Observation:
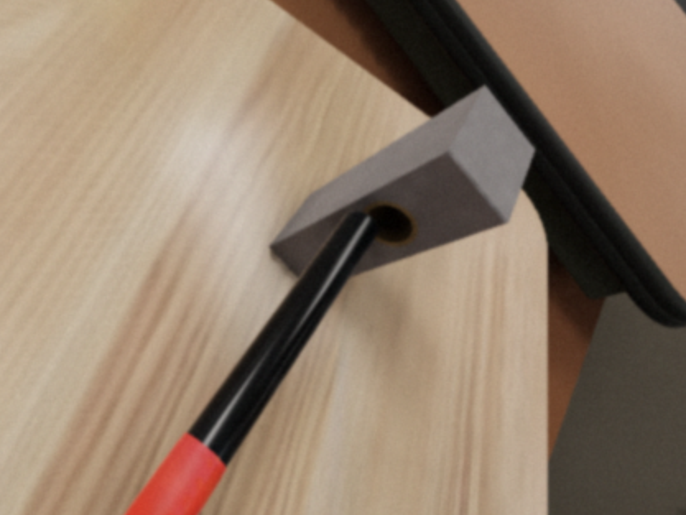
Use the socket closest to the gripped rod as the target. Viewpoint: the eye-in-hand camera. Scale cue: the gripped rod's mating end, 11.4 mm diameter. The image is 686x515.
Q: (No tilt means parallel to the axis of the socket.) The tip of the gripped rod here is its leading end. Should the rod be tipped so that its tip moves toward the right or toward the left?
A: Its tip should move toward the left.

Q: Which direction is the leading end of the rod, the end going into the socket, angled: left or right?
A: right

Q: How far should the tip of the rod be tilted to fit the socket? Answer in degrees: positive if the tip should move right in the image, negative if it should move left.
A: -2°

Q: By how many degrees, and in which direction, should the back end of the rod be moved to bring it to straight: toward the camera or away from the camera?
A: 3°, toward the camera

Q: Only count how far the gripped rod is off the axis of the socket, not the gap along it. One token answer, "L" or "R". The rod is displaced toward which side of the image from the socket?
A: L

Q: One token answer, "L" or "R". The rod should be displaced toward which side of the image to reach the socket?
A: R
